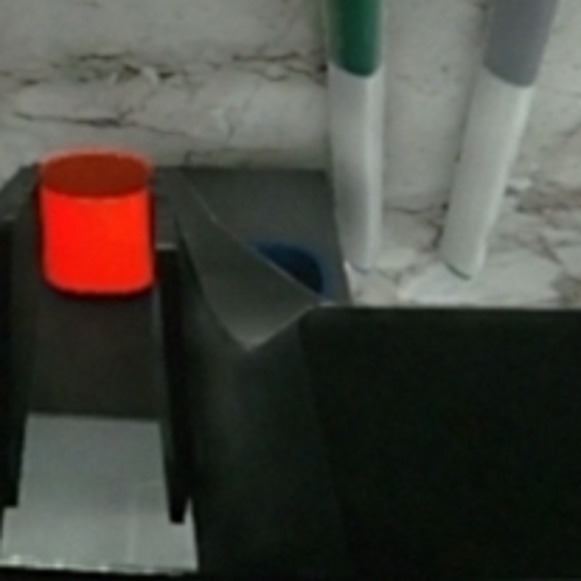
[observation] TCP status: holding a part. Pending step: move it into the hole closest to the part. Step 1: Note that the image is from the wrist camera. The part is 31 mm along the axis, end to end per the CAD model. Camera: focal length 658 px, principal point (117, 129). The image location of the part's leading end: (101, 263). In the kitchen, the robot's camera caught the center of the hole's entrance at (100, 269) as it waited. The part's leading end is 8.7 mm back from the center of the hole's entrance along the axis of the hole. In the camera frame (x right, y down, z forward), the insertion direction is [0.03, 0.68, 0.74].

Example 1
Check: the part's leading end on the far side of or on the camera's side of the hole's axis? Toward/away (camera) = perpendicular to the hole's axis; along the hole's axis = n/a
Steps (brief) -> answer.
Leading end at (101, 263), hole at (100, 269)
Gap along the axis ≈ 8.7 mm
Pushed straight in, it lands at (103, 281)
Its miss has a component of 12.2 px towards the camera
Scale that way ≈ 3.47 px/mm
Offset = 12.2 / 3.47 = 3.5 mm
=> Camera's side

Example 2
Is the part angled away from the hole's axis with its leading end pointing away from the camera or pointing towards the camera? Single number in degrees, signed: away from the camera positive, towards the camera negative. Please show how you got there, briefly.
Leading end at (101, 263)
30 mm back along its center line: (95, 176)
If it were straight, that would be at (95, 188)
The difference has a component of 13.4 px away from the camera
At about 3.73 px/mm, that's 13.4 / 3.73 = 3.6 mm
Its tail end leans asin(3.6 / 30) = 7° that way, so its leading end points towards the camera
=> -7
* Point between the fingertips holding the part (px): (96, 161)
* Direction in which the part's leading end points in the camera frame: [0.03, 0.76, 0.65]
